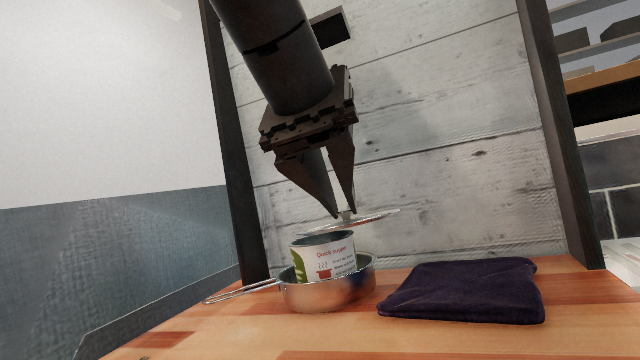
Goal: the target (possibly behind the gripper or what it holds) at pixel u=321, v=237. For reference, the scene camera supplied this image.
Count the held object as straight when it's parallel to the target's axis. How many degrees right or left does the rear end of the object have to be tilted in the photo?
3° right.
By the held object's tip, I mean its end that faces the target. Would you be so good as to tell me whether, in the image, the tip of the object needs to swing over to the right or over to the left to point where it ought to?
It needs to swing 3° over to the left.
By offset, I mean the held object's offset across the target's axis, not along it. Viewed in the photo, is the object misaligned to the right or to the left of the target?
Right
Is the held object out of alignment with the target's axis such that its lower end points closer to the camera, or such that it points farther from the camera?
closer
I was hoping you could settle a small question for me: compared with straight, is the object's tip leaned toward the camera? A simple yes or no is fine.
Yes
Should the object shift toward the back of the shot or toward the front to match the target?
Toward the back
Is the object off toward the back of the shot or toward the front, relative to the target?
Toward the front
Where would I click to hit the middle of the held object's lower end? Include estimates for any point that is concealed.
(348, 225)
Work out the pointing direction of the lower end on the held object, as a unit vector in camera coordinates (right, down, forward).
[0.24, 0.97, -0.10]
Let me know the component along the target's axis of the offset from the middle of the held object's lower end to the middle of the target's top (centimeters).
0.9 cm
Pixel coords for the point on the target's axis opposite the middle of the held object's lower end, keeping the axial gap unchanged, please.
(320, 228)
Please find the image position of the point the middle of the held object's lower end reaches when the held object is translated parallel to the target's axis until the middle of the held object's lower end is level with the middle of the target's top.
(350, 234)
